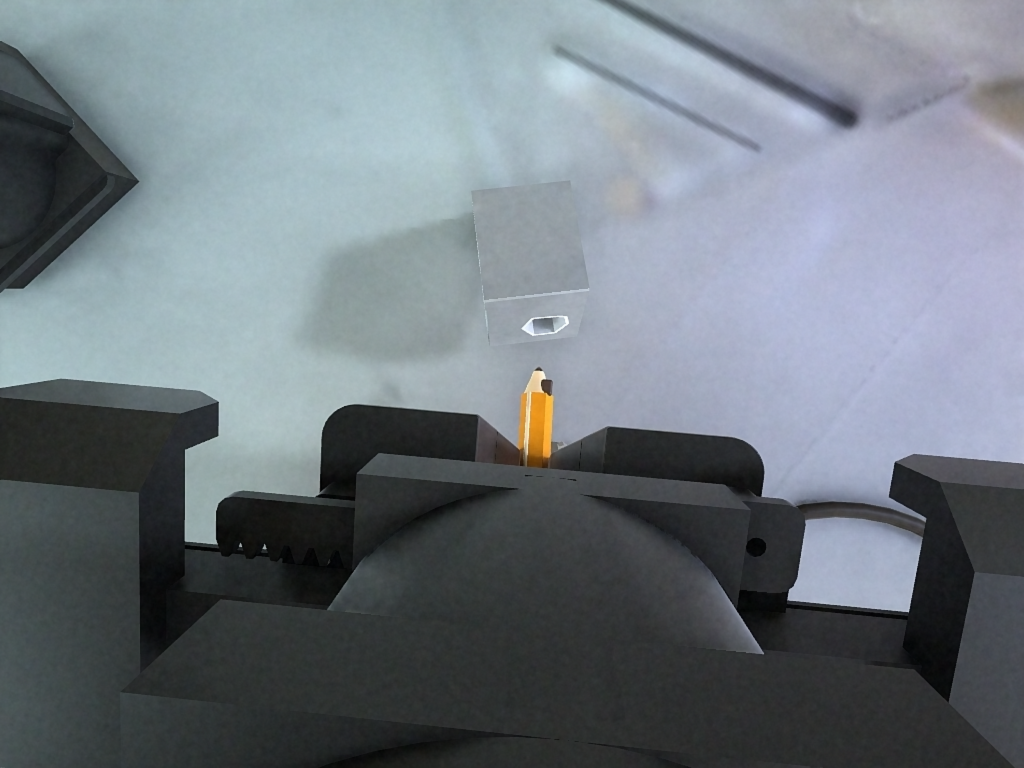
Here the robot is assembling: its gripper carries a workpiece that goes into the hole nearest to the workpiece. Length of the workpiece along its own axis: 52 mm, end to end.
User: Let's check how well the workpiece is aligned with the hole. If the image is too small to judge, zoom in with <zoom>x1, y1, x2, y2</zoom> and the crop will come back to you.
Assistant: <zoom>420, 270, 660, 510</zoom>
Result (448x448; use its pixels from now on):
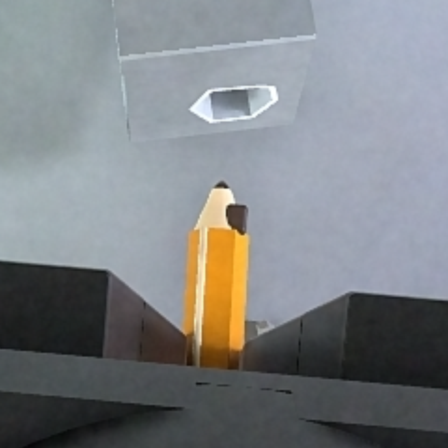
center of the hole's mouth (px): (234, 103)
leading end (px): (222, 176)
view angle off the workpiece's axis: 75°
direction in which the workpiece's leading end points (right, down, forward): [0.07, -0.97, 0.22]

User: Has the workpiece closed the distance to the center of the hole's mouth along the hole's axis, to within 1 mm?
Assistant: no
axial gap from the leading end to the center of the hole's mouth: 11.0 mm
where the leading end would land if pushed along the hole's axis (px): (214, 116)
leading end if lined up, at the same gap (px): (243, 163)

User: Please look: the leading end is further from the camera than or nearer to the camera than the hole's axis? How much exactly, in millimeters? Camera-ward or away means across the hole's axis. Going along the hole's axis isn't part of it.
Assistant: further, 4.5 mm

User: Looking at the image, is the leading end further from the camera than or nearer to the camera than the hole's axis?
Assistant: further

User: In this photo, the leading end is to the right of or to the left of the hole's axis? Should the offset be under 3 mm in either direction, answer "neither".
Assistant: left

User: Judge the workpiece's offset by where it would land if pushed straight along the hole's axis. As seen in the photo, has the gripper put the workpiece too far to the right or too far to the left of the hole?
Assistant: It has put it too far to the left.

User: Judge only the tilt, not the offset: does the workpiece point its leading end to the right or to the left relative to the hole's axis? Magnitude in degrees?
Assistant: right, 11°

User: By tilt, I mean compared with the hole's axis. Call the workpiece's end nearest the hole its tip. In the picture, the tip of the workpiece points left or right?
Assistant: right

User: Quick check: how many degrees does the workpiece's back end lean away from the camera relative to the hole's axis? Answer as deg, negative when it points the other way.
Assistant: 4

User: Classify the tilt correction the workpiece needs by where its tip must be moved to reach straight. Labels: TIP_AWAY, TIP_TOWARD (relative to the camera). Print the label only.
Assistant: TIP_AWAY
